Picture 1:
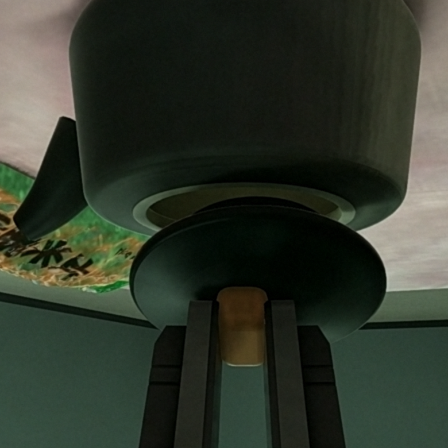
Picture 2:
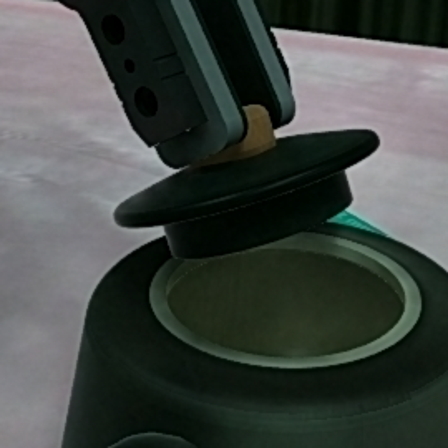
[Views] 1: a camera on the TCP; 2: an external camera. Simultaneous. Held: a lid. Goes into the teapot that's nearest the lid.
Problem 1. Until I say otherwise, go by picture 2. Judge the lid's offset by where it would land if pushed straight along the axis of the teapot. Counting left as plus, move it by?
-6.1 mm
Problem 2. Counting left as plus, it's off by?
6.1 mm
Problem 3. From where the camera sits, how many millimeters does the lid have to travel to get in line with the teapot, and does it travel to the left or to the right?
6.1 mm, to the right
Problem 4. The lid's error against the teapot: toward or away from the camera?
Away
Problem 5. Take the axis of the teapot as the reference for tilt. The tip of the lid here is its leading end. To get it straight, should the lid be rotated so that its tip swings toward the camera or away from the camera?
Away from the camera
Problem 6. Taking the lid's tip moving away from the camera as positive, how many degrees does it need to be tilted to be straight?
15°
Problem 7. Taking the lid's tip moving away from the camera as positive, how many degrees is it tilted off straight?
-15°
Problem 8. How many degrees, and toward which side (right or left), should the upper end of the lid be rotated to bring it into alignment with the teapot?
20° to the right
